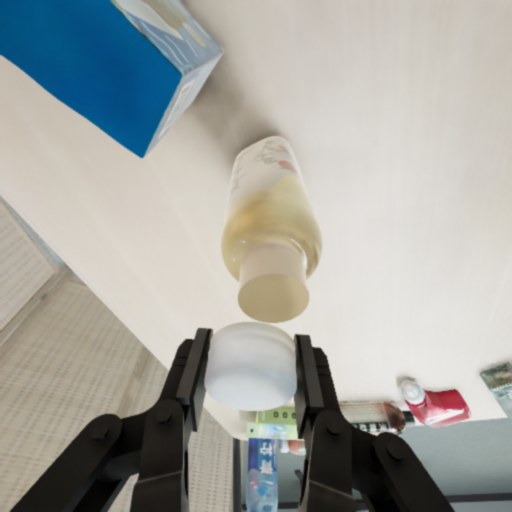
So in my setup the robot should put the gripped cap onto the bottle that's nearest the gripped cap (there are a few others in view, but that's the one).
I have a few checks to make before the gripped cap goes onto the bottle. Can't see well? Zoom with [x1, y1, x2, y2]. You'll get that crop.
[190, 240, 390, 440]
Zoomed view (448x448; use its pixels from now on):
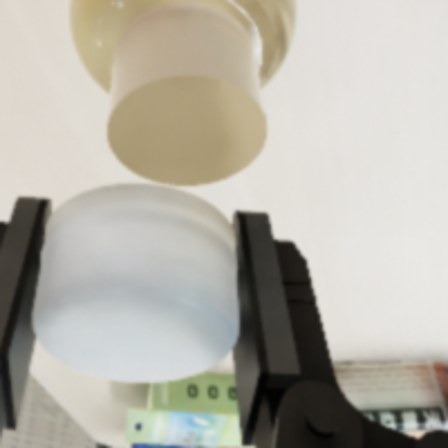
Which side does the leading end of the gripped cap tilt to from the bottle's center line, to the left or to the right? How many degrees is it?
1° right
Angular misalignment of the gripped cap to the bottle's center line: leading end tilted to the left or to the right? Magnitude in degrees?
1° right
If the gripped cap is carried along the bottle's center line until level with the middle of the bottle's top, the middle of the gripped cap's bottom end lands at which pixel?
x=141, y=180
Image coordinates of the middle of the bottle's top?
x=186, y=135
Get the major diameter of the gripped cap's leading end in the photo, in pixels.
192
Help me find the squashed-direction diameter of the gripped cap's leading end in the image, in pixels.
110
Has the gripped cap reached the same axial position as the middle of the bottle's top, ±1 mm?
no
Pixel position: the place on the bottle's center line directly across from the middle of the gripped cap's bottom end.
x=189, y=197
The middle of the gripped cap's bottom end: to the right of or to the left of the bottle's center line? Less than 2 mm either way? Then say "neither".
left
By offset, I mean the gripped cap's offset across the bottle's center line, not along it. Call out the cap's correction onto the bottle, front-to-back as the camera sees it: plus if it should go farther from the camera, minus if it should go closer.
-15.7 mm
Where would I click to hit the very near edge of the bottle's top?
x=188, y=74
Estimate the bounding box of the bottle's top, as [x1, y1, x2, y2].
[107, 75, 267, 186]
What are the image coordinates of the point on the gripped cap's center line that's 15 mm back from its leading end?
x=136, y=311
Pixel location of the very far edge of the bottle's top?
x=185, y=186
